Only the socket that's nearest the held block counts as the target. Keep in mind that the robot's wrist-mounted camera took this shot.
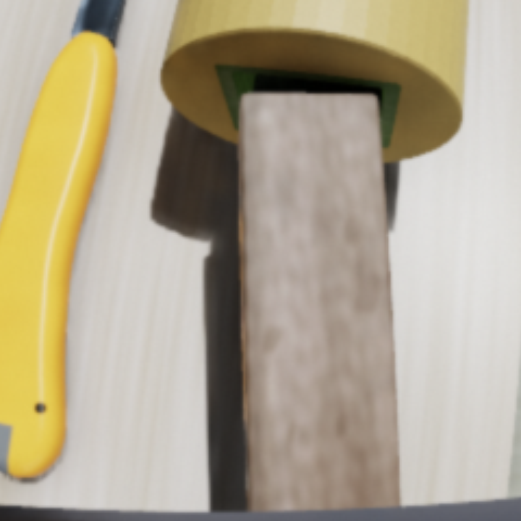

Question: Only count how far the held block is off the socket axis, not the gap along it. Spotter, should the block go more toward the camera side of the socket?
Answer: No

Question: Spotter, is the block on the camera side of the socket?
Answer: Yes

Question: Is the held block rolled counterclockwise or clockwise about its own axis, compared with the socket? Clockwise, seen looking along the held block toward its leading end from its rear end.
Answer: Clockwise

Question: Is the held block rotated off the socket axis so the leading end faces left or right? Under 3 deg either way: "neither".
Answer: Left

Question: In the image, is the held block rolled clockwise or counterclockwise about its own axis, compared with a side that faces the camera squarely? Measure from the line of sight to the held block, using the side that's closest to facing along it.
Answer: Clockwise

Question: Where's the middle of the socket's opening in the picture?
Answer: [309, 109]

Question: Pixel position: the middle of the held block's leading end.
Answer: [303, 116]

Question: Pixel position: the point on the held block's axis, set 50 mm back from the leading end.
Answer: [312, 324]

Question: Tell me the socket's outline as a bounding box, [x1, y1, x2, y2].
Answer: [230, 71, 385, 142]

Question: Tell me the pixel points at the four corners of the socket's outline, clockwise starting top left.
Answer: [230, 71], [385, 88], [376, 142], [246, 127]

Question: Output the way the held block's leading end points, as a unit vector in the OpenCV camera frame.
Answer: [-0.03, -0.98, 0.19]

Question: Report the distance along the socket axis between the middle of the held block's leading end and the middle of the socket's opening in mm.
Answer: 5.7 mm

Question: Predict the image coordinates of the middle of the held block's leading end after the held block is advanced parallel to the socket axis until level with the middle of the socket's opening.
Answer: [307, 94]
